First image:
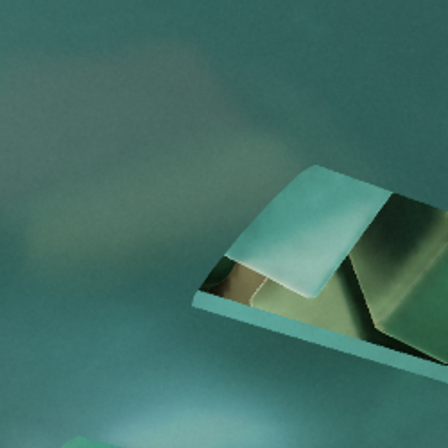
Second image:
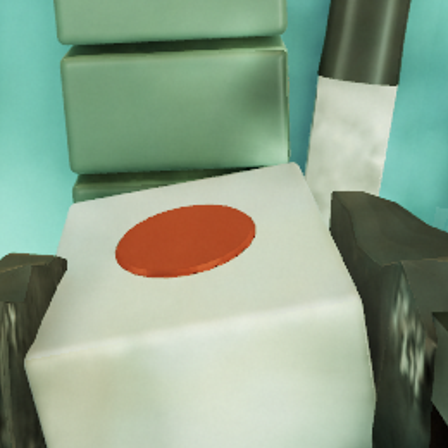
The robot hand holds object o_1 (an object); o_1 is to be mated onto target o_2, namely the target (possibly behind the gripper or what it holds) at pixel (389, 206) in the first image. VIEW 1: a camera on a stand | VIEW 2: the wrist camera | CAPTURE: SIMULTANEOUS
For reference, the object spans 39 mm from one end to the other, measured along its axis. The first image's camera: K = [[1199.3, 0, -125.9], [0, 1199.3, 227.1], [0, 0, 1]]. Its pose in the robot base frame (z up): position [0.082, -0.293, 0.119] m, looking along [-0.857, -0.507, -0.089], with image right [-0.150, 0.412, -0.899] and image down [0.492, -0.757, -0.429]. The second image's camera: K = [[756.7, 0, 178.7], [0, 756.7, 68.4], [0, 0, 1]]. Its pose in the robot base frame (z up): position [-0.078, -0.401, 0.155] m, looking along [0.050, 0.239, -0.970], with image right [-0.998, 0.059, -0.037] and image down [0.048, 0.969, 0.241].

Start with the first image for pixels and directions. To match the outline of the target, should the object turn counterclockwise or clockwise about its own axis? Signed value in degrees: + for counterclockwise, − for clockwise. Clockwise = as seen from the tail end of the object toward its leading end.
-8
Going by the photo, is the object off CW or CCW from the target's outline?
It's off 8° CCW.
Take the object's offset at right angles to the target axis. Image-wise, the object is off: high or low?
Low
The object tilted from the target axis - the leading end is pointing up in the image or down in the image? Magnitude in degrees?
1° down
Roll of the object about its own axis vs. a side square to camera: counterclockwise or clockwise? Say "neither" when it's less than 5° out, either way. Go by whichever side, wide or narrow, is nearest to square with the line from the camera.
Clockwise
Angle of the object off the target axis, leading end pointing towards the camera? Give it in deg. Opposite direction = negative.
3
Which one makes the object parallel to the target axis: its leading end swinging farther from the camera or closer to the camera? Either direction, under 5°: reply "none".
none
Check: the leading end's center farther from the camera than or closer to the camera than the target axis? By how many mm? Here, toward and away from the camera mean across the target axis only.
3 mm farther
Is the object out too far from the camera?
Yes
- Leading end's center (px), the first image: (331, 193)
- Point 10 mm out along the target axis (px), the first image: (326, 174)
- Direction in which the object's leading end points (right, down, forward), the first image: [0.89, 0.45, 0.04]
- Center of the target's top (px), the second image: (183, 238)
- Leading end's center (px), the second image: (194, 241)
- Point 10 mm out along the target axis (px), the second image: (181, 269)
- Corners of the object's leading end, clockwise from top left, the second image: (68, 202), (297, 158), (317, 278), (97, 319)
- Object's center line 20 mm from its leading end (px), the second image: (200, 312)
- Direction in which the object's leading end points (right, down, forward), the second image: [-0.02, -0.24, 0.97]
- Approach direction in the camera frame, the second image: [0.04, -0.24, 0.97]
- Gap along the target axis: 7 mm
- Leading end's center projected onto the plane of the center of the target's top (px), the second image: (195, 221)
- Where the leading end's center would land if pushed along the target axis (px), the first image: (373, 214)
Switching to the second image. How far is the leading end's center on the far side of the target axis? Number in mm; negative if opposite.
-3
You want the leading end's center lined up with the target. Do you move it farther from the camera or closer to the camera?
Farther
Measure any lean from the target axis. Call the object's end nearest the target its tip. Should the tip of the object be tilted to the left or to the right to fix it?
The tip should be tilted to the right.
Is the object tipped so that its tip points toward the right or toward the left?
Its tip points toward the left.
